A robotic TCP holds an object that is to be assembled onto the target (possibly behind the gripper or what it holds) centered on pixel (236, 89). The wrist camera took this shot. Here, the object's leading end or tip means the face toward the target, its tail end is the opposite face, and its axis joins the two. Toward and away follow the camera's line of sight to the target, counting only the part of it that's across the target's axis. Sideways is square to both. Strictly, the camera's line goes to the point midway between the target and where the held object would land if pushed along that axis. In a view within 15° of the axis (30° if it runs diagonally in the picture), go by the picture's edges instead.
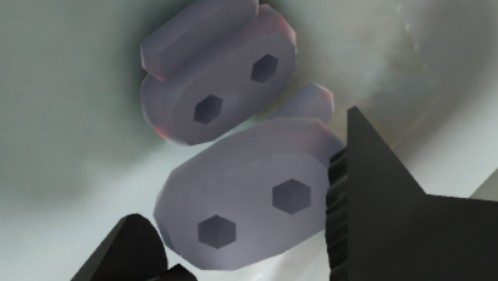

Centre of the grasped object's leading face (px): (254, 176)
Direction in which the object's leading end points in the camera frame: [-0.06, -0.50, 0.87]
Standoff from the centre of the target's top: 14.1 mm
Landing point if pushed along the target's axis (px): (190, 109)
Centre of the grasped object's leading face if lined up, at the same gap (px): (302, 151)
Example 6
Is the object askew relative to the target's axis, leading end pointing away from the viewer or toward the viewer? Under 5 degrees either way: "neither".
Away
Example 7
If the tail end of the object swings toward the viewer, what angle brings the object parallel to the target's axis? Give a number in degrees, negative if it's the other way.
-29
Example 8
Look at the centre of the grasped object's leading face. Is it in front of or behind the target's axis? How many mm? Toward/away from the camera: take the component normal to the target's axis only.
In front, 3.3 mm
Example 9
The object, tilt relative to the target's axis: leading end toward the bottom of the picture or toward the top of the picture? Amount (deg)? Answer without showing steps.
Up, 22 degrees
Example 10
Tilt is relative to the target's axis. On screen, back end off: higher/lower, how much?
Lower, 22°
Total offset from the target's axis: 6.7 mm
